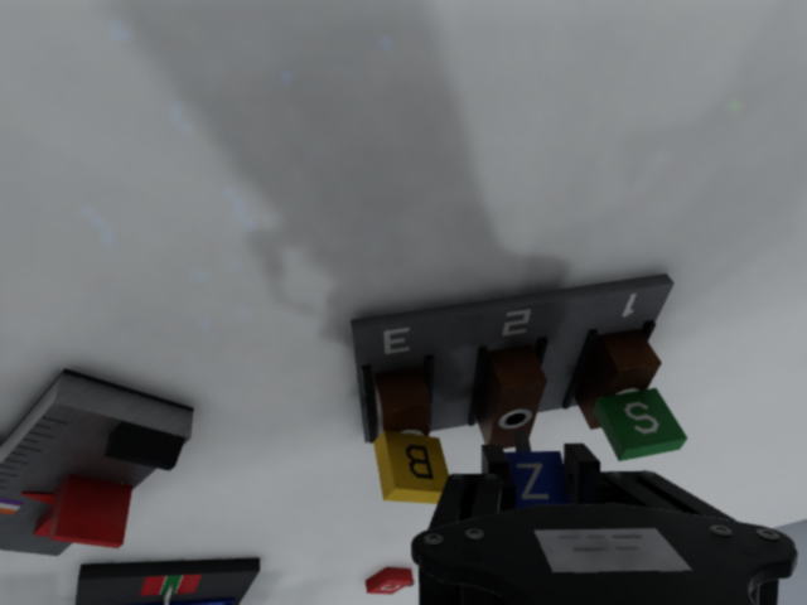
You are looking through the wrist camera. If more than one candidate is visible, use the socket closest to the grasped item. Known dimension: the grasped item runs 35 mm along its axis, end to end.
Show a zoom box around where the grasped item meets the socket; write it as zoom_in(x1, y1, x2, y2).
zoom_in(460, 370, 590, 500)
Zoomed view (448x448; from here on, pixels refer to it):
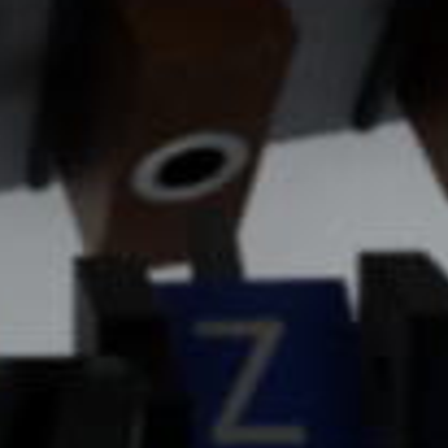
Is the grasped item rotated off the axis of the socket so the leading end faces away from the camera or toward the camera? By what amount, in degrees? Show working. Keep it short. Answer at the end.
If it were straight, the grasped item would be seen about 63° from end-on
It's seen about 59° from end-on
Its rear end leans 63 - 59 = 4° toward the camera, so its leading end points away from the camera
So: Away, 4 degrees
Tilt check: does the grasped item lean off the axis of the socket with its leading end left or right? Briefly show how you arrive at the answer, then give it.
Leading end at (206, 213)
20 mm back along its center line: (236, 373)
If it were straight, that would be at (267, 372)
The difference has a component of 29.8 px left
At about 9.21 px/mm, that's 29.8 / 9.21 = 3.2 mm
Its rear end leans asin(3.2 / 20) = 9° that way, so its leading end points right
So: Right
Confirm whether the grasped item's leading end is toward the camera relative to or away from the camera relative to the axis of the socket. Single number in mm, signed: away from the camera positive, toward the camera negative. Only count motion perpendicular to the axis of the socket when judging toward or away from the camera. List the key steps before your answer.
Leading end at (206, 213), socket at (190, 167)
Gap along the axis ≈ 5.0 mm
Pushed straight in, it lands at (191, 176)
Its miss has a component of 8.5 px away from the camera
Scale that way ≈ 4.1 px/mm
Offset = 8.5 / 4.1 = 2.1 mm
So: 2.1
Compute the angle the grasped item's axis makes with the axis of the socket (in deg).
10 degrees
